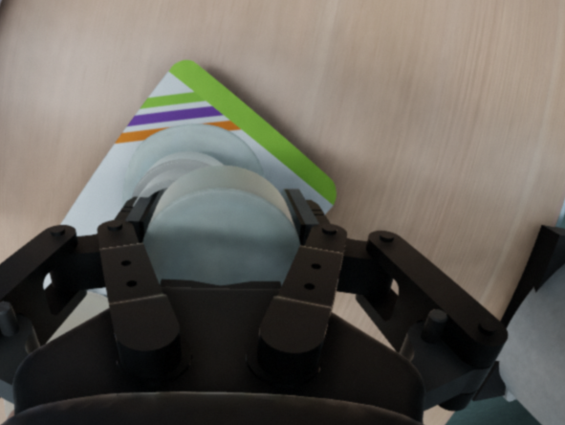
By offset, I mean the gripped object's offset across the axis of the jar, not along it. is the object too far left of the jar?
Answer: no
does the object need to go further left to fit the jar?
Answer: yes
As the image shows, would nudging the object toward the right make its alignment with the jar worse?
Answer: Yes
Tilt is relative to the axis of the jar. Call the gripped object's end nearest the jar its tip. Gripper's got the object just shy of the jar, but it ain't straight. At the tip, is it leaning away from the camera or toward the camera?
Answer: Toward
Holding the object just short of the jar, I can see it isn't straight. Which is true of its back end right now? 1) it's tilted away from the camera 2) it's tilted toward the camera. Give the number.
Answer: 1
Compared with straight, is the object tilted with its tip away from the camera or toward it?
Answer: It's tilted with its tip toward the camera.
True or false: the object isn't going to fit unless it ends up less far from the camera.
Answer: False
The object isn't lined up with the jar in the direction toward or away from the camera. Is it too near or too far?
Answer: Too near
